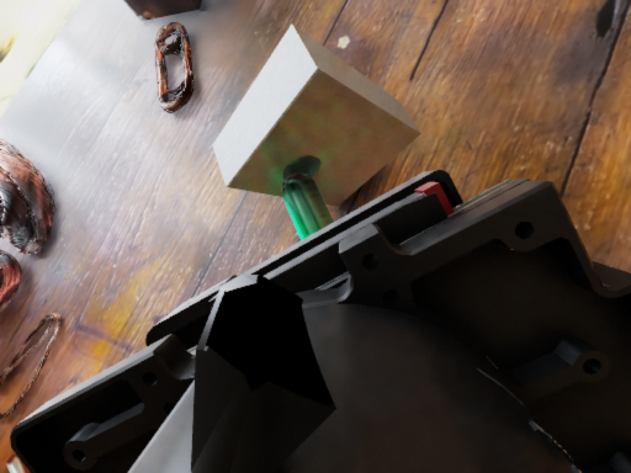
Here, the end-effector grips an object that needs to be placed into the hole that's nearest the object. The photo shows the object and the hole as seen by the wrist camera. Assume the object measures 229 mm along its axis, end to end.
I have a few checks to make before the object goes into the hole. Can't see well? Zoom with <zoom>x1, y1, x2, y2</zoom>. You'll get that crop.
<zoom>220, 120, 350, 250</zoom>
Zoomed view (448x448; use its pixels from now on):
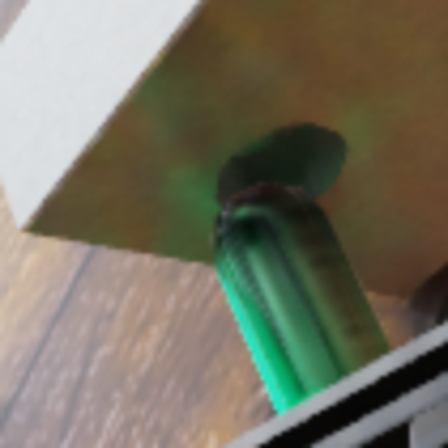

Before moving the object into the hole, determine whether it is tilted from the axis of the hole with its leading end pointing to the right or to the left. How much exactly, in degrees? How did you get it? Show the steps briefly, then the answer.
Leading end at [252, 202]
20 mm back along its center line: [302, 309]
If it were straight, that would be at [299, 308]
The difference has a component of 2.1 px to the right
At about 6.91 px/mm, that's 2.1 / 6.91 = 0.3 mm
Its rear end leans asin(0.3 / 20) = 1° that way, so its leading end points to the left
Answer: left, 1°

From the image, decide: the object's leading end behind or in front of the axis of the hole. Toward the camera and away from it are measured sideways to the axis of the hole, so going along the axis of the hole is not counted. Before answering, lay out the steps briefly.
Leading end at [252, 202], hole at [281, 173]
Gap along the axis ≈ 1.2 mm
Pushed straight in, it lands at [250, 196]
Its miss has a component of 7.2 px away from the viewer
Scale that way ≈ 3.79 px/mm
Offset = 7.2 / 3.79 = 1.9 mm
Answer: behind

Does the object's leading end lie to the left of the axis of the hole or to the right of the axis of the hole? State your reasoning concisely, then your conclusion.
Leading end at [252, 202], hole at [281, 173]
Gap along the axis ≈ 1.2 mm
Pushed straight in, it lands at [250, 196]
Its miss has a component of 38.1 px to the left
Scale that way ≈ 6.62 px/mm
Offset = 38.1 / 6.62 = 5.8 mm
Answer: left

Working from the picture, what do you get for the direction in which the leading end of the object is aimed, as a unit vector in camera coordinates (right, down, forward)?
[-0.38, -0.85, 0.36]
